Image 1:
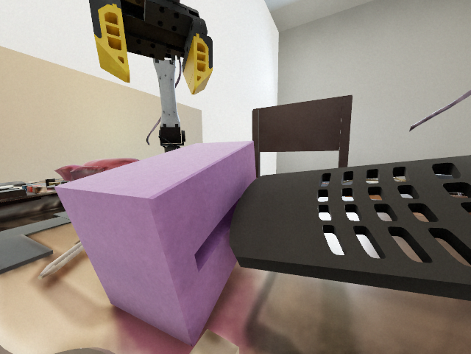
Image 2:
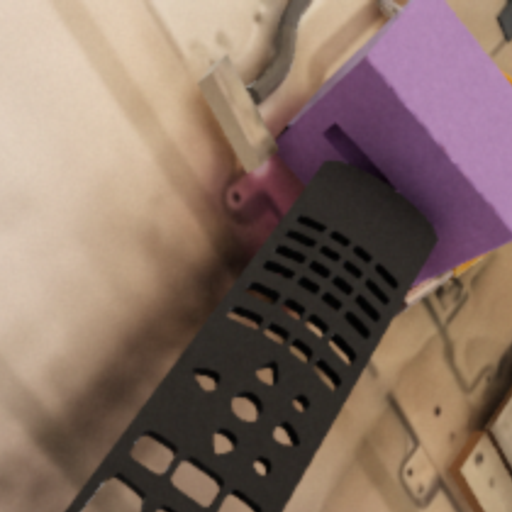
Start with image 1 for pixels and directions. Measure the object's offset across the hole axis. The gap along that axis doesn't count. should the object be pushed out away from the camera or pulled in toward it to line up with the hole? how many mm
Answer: pulled in toward the camera, 3 mm

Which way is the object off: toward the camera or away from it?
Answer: Away from the camera, 3 mm.

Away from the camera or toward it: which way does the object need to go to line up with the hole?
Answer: toward

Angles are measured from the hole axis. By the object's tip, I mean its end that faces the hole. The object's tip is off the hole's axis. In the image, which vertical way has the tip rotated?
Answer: Down

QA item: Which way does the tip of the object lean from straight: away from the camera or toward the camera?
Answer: The tip leans 3.6° away from the camera.

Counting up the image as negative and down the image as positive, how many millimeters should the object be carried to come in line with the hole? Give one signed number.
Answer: +5 mm

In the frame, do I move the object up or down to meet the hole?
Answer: down

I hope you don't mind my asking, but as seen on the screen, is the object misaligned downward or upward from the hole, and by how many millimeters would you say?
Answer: Upward, 5 mm

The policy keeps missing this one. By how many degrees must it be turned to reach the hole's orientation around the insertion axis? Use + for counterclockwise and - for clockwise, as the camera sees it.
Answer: -14.5°

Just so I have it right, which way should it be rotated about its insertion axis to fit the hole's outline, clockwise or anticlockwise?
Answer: Clockwise

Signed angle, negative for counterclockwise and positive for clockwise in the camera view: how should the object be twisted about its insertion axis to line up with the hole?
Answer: 14.5°
